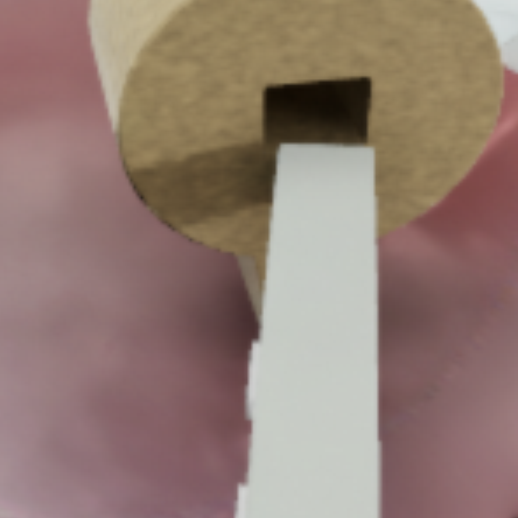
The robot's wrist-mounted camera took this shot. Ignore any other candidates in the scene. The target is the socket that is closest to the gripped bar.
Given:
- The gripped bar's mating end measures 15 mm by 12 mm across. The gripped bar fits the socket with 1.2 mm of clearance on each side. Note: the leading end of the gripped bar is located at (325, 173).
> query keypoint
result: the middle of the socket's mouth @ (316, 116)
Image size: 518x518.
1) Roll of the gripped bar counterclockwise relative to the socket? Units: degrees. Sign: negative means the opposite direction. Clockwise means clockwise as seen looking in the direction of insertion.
0
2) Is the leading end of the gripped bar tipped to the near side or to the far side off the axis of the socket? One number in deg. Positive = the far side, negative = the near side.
9
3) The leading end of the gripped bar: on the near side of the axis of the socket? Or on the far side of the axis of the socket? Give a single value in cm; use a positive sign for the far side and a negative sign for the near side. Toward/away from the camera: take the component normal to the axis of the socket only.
0.8
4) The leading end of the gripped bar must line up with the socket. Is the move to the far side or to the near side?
Near side
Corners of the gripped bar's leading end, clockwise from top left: (279, 141), (374, 145), (369, 204), (278, 200)
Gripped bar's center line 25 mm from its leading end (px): (321, 260)
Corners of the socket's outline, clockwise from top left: (263, 86), (372, 76), (366, 146), (263, 157)
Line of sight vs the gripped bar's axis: 32°
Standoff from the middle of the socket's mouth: 0.5 cm
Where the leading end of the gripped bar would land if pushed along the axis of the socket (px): (317, 156)
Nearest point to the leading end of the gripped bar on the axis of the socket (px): (324, 133)
